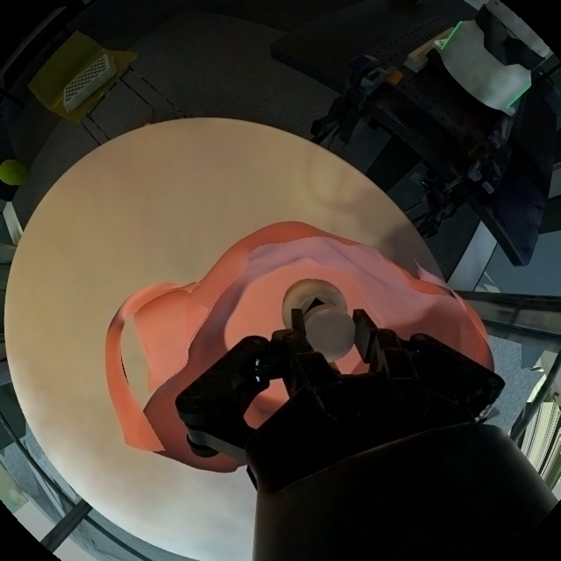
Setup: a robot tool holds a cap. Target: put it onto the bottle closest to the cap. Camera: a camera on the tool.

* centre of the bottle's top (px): (319, 317)
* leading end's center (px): (325, 330)
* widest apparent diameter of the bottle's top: 42 px
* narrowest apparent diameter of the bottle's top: 40 px
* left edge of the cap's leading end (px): (297, 331)
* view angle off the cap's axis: 25.7°
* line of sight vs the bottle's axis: 12.0°

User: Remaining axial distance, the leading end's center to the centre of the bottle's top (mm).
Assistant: Can't tell exactly when looking along the axis: roughly 0 to 14 mm. A side view would help.
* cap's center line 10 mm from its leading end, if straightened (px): (327, 333)
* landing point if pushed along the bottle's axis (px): (323, 328)

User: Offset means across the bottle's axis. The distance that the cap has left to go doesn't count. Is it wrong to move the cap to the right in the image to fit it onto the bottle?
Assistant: Yes

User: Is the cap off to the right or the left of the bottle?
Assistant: It's off to the right.

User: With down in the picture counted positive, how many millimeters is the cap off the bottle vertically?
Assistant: 9 mm

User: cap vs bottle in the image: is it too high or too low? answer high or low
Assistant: low

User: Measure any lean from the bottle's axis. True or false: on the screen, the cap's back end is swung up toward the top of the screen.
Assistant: False

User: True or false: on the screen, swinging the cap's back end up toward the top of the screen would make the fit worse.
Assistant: False
